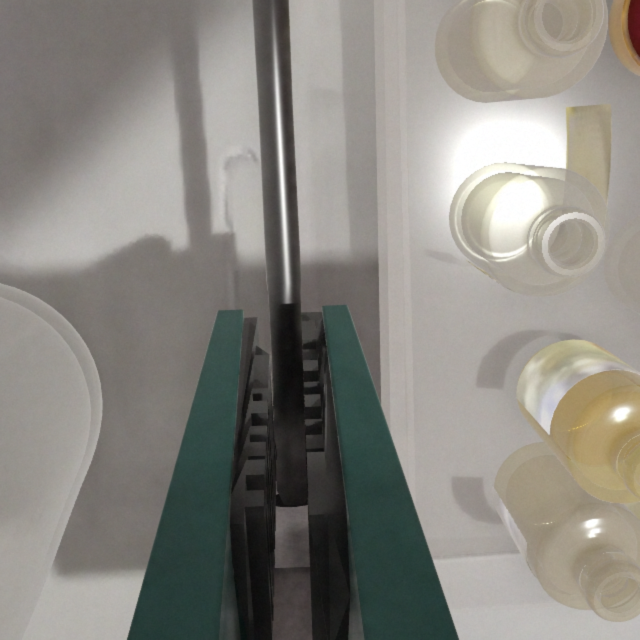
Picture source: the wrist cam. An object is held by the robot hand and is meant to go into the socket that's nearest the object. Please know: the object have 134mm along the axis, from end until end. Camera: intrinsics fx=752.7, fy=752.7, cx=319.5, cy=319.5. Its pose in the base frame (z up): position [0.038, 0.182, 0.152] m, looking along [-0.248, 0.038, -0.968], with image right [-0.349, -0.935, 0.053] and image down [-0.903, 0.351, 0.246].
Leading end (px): (294, 503)
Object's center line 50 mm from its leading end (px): (281, 219)
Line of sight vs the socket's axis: 62 degrees
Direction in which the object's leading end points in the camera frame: [0.03, 0.96, 0.27]
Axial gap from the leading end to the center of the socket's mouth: 2 mm
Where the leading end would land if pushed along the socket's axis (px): (295, 515)
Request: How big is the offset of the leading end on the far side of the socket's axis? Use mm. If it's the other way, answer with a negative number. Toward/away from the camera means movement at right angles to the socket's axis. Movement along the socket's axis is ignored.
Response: -6
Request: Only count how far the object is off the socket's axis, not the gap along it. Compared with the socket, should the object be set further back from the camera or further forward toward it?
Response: Further back
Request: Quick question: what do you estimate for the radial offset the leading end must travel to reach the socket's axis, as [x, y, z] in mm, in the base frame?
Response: [-0.1, -0.2, -6.3]
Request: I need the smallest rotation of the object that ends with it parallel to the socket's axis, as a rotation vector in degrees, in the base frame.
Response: [0, 1, 0]
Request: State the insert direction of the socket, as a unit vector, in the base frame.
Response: [-0.95, 0.32, 0.00]
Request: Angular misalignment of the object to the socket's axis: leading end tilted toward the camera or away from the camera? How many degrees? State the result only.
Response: Away, 1 degree
